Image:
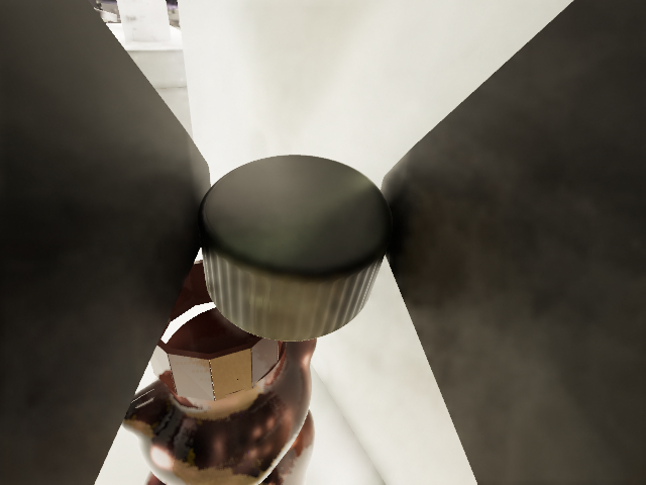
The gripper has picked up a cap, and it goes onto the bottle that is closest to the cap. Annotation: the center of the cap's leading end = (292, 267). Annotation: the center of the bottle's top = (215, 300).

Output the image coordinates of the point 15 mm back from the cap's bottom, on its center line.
(296, 220)

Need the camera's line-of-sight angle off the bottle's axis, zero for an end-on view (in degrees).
45°

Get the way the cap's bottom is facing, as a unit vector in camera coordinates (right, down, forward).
[-0.11, 0.67, 0.73]

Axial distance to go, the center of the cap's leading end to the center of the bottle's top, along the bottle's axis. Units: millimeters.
10.7 mm

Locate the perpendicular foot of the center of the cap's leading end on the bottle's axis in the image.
(211, 266)

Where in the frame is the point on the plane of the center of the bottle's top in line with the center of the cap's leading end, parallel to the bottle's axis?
(290, 300)

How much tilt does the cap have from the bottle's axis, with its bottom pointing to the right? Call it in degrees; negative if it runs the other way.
1

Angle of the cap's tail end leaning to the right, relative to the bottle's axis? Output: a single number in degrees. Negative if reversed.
-1

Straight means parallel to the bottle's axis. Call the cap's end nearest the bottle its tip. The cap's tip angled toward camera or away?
away

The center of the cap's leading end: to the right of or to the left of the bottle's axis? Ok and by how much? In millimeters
Right, 18.1 mm

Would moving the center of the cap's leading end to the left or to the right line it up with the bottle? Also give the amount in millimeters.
Left, 18.1 mm
